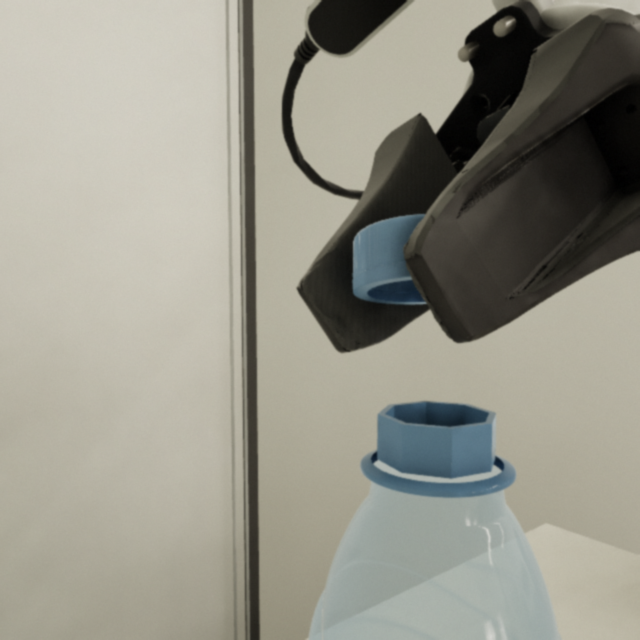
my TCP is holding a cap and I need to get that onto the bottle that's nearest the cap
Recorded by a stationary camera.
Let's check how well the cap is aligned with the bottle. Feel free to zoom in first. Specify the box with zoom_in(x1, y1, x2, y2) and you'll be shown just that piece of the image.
zoom_in(300, 210, 540, 450)
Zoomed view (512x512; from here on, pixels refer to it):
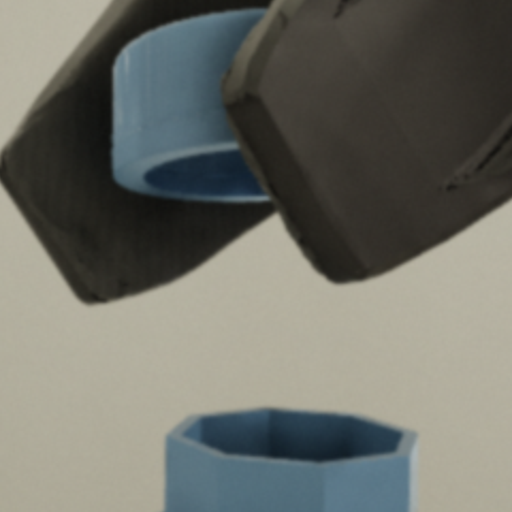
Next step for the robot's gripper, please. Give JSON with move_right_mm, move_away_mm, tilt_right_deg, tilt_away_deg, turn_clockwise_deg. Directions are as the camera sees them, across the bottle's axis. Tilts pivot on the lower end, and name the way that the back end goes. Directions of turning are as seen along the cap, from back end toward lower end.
{"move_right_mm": 3.3, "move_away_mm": -7.1, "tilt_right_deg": 3, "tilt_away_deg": -14, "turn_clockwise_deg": 0}
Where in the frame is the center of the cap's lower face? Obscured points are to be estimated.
(262, 174)
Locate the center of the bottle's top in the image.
(292, 434)
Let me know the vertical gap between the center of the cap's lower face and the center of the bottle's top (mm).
26 mm
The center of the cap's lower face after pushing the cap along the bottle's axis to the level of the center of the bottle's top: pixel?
(260, 417)
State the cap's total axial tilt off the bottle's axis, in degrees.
14 degrees
